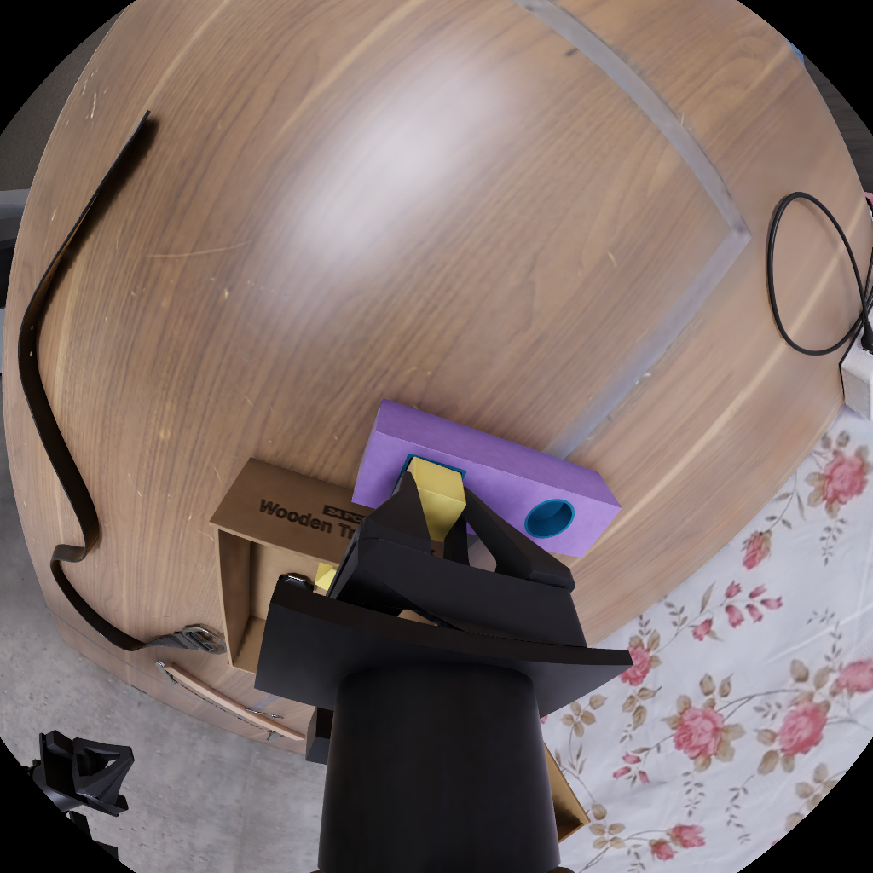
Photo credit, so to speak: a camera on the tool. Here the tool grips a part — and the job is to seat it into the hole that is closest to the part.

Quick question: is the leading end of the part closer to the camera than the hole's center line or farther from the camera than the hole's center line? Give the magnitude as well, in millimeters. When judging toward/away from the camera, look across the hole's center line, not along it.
closer, 4.0 mm
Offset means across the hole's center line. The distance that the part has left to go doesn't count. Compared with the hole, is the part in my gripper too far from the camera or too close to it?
It's too close to the camera.
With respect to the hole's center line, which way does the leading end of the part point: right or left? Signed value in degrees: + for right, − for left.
-1
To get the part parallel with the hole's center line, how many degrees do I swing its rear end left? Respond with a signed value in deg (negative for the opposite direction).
1
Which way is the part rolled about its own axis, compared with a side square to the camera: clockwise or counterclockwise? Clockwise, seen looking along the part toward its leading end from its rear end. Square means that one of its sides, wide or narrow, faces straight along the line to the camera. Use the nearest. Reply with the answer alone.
clockwise
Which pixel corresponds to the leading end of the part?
(427, 484)
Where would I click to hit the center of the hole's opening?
(427, 486)
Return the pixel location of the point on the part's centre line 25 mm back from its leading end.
(429, 516)
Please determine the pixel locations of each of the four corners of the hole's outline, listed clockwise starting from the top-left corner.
(410, 456), (462, 472), (442, 512), (393, 498)
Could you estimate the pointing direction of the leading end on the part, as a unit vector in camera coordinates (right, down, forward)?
[-0.06, -0.47, 0.88]
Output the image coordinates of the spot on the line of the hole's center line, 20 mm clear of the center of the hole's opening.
(428, 511)
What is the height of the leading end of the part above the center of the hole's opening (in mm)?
3.6 mm
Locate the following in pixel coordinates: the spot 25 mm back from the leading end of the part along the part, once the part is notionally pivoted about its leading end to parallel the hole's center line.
(428, 516)
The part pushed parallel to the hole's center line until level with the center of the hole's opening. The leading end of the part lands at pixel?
(426, 479)
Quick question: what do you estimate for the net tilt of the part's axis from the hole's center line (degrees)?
1 degree
